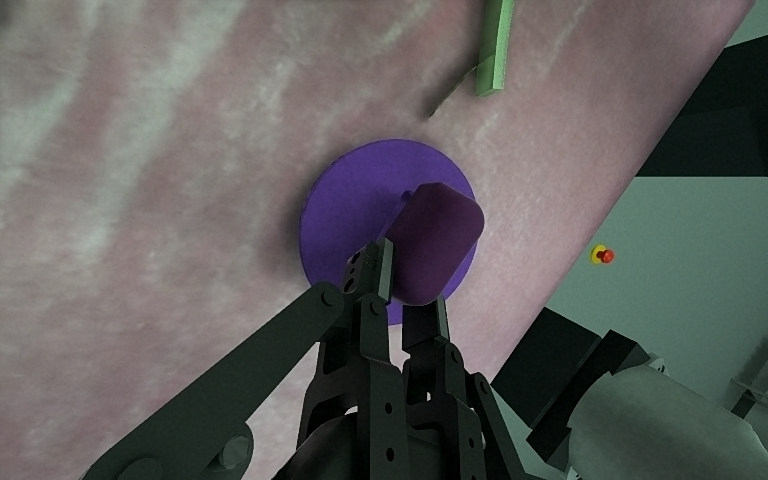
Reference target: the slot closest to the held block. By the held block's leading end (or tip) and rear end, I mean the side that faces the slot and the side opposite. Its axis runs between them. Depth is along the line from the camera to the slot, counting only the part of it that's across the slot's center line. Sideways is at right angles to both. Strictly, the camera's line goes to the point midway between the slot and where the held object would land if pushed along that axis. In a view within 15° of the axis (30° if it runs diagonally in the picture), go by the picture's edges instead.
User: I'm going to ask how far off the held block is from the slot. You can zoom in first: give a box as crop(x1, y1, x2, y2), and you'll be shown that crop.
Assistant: crop(300, 130, 490, 320)
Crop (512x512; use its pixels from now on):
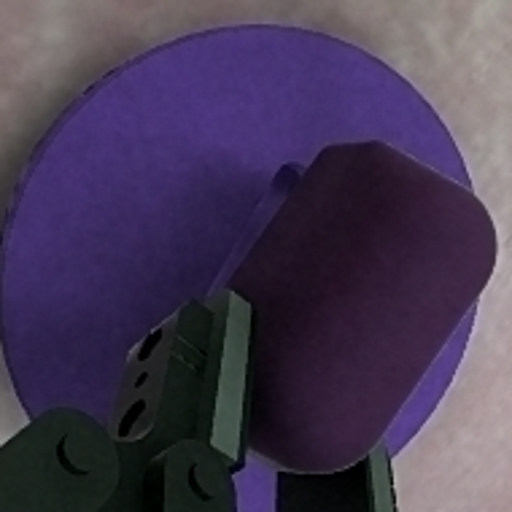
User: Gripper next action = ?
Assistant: Swing the held block's rear end 5° toward the bottom of the picture, pivoting on its leading end. Twist it 8° anticlockwise, as seen from its rear end. Move the held block 3.5 mm toward the bottom of the picture and 7.3 mm further from the camera. Then guide it straight in.
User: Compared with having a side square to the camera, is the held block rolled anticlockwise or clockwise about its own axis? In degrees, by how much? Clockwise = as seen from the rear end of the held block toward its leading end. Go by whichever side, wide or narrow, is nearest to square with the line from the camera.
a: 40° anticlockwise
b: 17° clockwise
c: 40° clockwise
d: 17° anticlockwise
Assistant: b
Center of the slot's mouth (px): (266, 296)
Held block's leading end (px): (290, 294)
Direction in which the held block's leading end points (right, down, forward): [-0.36, -0.16, 0.92]
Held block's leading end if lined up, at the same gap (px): (307, 323)
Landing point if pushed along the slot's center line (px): (250, 271)
